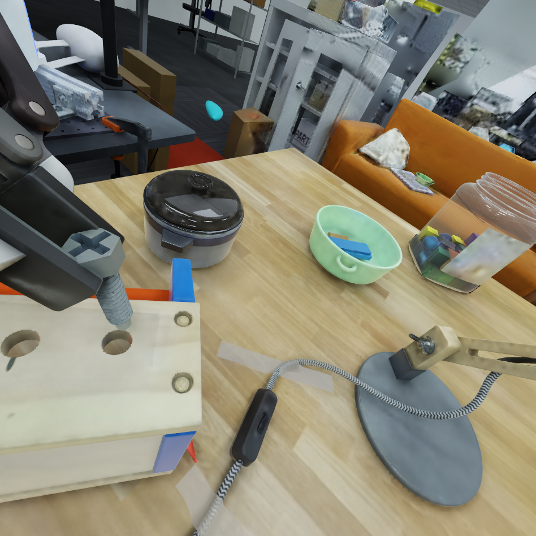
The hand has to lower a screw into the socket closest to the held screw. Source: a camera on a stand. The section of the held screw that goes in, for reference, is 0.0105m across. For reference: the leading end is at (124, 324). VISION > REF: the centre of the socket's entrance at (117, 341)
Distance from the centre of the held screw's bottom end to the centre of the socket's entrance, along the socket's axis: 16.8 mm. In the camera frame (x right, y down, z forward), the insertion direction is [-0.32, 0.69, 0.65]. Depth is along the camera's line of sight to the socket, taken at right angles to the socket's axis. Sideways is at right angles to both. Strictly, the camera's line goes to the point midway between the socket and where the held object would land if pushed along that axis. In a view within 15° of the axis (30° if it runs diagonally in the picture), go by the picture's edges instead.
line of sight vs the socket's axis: 28 deg
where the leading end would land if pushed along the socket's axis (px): (124, 341)

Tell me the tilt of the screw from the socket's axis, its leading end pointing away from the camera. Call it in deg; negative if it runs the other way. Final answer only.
-5

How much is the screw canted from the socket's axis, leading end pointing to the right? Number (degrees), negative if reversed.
11

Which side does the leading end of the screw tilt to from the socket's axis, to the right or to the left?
right
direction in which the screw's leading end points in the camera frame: [-0.11, 0.73, 0.68]
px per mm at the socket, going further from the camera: 1.7
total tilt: 12 deg
